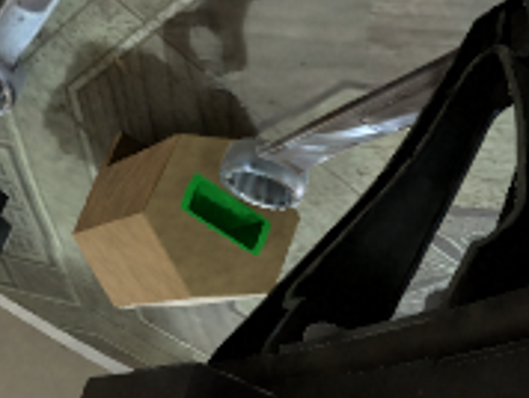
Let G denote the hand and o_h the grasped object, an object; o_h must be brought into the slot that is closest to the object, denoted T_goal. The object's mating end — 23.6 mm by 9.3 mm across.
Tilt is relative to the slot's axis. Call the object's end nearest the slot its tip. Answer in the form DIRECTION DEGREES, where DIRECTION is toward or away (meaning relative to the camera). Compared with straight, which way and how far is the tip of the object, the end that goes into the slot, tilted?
away 3
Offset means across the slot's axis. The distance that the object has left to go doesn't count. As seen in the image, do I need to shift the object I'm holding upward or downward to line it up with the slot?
downward
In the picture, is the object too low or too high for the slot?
It's too high in the picture.
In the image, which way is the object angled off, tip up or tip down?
Tip down
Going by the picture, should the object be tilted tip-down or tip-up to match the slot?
tip-up
